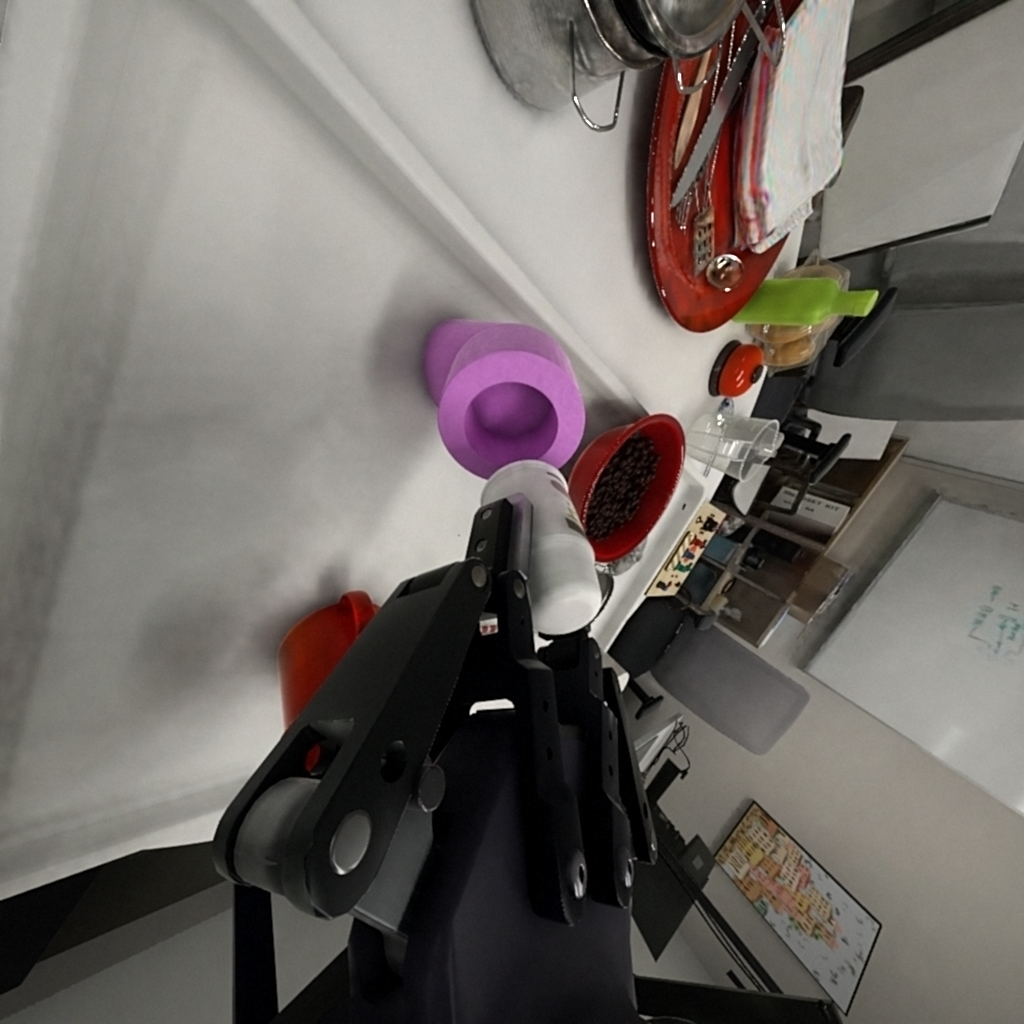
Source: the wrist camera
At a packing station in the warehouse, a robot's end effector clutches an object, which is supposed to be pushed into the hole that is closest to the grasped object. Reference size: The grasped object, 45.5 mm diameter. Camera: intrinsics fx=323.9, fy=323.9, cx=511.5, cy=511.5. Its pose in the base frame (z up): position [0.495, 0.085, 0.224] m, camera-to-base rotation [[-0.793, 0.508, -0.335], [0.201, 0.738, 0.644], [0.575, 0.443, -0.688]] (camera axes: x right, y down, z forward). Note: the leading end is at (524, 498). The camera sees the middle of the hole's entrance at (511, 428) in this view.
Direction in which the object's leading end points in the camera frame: [-0.18, -0.60, 0.78]
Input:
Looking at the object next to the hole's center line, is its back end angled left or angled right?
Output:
Right
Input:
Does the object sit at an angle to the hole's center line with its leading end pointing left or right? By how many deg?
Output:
10.8 degrees left
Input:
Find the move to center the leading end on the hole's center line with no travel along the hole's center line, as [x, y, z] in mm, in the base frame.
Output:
[1.7, -30.1, 1.0]
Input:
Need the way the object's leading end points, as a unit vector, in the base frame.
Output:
[-0.43, 0.02, -0.90]
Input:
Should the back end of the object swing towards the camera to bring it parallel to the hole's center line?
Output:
No
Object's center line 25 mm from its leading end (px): (535, 530)
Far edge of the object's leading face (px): (524, 531)
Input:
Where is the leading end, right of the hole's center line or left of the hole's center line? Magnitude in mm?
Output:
6.2 mm right
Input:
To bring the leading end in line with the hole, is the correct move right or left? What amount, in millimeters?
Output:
6.2 mm left
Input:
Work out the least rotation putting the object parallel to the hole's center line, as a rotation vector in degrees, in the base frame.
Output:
[-4, 12, 2]
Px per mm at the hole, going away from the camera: 1.8
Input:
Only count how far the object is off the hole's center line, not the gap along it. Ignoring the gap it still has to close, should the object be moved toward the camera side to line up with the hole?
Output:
Yes
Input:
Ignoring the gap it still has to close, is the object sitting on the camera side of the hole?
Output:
No
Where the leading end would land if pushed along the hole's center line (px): (523, 475)
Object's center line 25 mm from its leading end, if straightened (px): (525, 535)
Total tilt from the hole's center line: 12.7 degrees
